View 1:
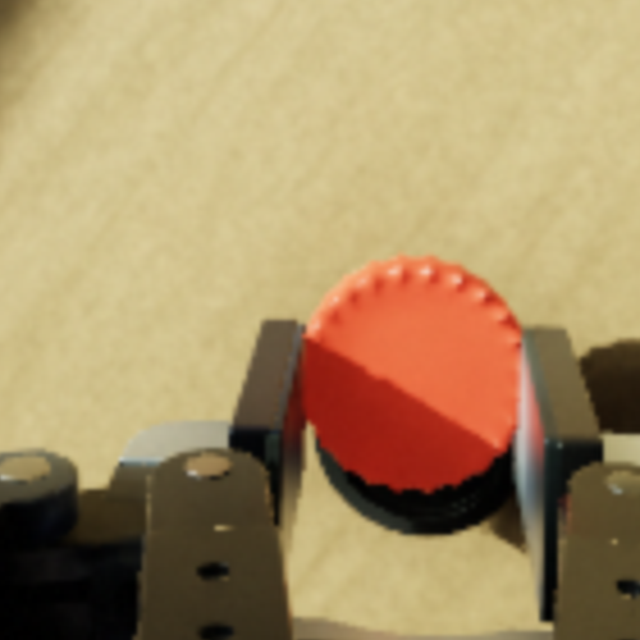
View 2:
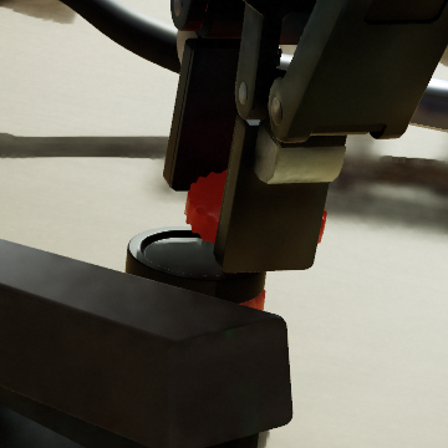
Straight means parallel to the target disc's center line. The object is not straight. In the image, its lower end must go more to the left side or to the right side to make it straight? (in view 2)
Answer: right
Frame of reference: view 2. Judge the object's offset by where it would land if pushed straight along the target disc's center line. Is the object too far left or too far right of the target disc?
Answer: right
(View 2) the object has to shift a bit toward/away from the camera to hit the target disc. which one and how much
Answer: toward, 5 mm
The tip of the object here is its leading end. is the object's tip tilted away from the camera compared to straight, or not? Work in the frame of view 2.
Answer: yes
